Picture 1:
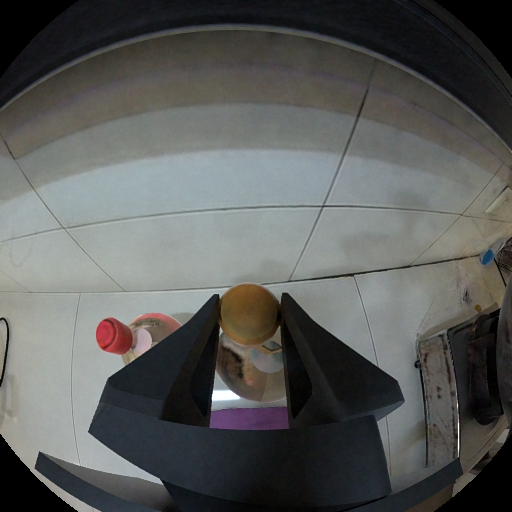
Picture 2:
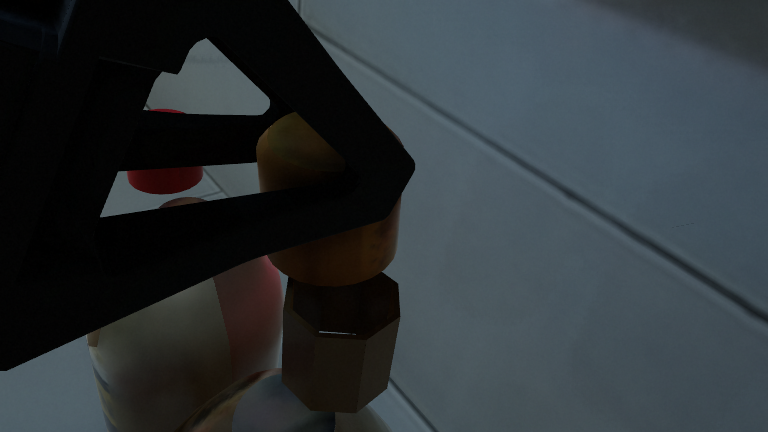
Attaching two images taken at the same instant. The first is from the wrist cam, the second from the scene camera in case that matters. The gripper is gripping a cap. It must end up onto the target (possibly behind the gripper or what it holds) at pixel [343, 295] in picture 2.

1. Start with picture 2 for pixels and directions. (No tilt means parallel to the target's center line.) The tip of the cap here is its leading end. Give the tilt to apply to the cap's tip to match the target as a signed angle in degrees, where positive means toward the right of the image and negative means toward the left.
-2°
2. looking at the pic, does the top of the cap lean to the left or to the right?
left
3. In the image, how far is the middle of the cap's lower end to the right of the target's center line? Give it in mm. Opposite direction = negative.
-4.0
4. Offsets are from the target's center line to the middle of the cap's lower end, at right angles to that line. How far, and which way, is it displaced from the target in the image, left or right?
4.0 mm left
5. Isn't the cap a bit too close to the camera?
No
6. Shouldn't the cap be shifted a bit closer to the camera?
Yes
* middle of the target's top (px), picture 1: (273, 330)
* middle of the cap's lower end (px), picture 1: (250, 322)
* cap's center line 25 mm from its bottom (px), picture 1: (251, 312)
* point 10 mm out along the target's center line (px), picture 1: (276, 326)
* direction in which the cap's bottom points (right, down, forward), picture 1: [-0.06, 0.48, 0.88]
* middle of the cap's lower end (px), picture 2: (331, 239)
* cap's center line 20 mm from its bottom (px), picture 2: (333, 172)
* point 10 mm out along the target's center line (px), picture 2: (346, 263)
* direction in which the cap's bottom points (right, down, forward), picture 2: [-0.07, 0.80, 0.60]
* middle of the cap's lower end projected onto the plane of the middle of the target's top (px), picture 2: (330, 251)
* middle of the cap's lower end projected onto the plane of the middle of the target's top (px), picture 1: (250, 323)
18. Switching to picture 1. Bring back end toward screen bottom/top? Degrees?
Toward screen top, 3°
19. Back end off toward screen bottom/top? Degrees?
Toward screen bottom, 3°
